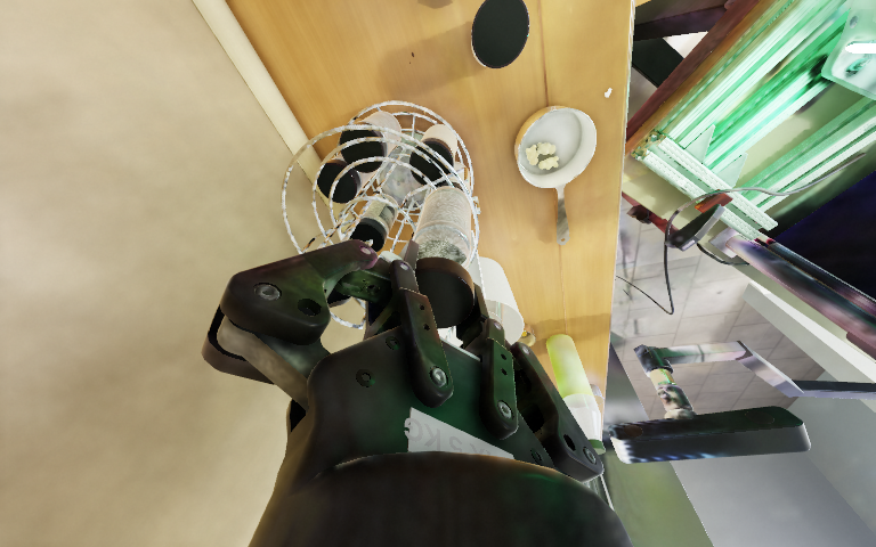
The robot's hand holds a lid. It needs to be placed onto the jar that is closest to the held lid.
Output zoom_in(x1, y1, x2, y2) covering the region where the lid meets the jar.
zoom_in(390, 200, 520, 330)
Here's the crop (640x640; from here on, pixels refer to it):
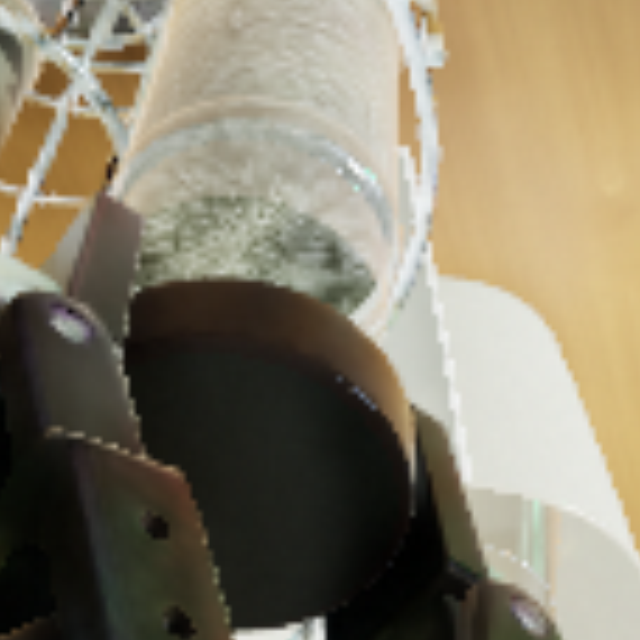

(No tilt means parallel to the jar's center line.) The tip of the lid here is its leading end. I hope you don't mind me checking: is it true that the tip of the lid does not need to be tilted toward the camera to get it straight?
No

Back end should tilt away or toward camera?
away

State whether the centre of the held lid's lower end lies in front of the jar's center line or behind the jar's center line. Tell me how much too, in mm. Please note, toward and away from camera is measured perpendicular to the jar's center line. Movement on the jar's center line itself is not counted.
Behind, 0.2 mm

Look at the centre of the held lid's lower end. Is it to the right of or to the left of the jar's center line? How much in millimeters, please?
Right, 1.0 mm
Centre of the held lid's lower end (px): (228, 431)
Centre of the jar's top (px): (247, 260)
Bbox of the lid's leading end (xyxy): [48, 275, 411, 563]
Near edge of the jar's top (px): (268, 126)
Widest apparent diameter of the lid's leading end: 366 px
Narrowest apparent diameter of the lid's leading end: 286 px
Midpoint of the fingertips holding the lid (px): (232, 358)
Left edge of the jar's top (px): (97, 236)
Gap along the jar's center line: 36.2 mm
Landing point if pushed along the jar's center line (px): (254, 262)
